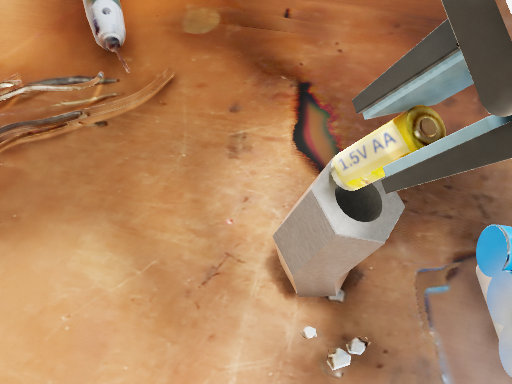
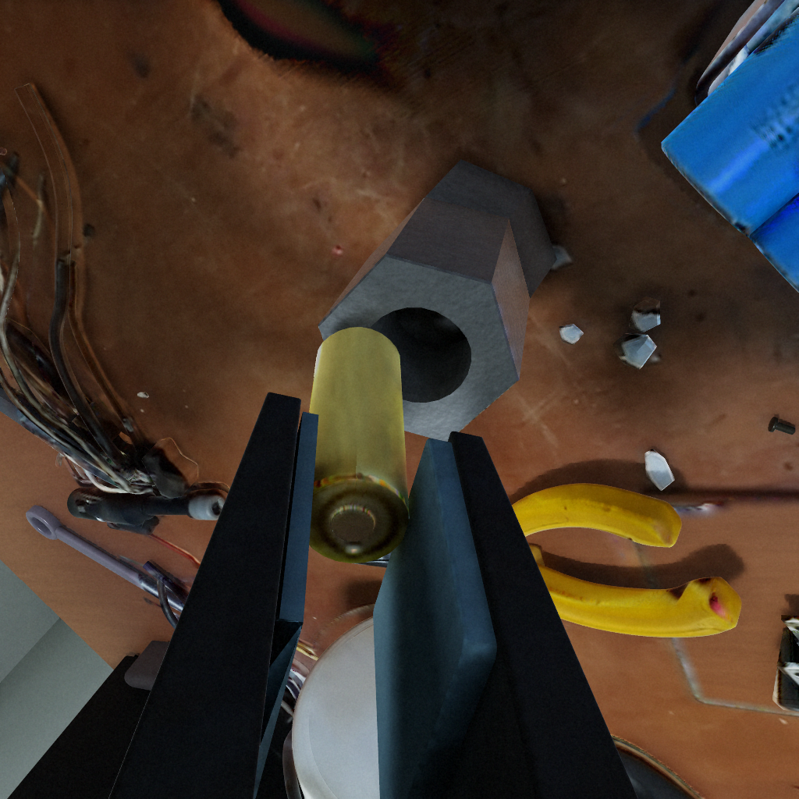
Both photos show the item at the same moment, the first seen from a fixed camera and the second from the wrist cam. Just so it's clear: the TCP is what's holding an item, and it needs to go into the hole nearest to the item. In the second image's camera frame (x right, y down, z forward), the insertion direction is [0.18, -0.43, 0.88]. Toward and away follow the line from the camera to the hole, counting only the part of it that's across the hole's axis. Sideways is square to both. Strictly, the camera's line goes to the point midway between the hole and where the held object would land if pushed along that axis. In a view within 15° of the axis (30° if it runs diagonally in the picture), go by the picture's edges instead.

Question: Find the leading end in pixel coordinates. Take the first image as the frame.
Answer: (348, 171)

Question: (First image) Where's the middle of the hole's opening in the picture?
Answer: (359, 197)

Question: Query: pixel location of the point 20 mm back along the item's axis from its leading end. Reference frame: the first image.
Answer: (379, 153)

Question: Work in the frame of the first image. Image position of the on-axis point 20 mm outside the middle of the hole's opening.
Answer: (386, 170)

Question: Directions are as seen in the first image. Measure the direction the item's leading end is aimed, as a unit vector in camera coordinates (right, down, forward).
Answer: [-0.36, 0.25, 0.90]

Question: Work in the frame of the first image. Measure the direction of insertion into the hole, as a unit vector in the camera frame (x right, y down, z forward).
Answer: [-0.29, 0.44, 0.85]

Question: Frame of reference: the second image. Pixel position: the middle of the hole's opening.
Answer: (417, 353)

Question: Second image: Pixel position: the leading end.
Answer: (358, 359)

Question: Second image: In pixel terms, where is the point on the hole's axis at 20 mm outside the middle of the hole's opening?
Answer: (395, 403)

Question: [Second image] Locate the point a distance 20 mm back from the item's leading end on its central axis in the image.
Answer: (356, 419)

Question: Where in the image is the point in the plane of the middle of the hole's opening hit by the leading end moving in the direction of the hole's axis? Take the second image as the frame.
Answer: (364, 349)

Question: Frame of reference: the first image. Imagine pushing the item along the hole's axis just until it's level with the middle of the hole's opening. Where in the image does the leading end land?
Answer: (342, 177)

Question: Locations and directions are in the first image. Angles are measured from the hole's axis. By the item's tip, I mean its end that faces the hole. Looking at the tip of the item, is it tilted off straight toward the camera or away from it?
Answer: Away

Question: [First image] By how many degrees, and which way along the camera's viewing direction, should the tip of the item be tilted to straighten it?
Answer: 6° toward the camera
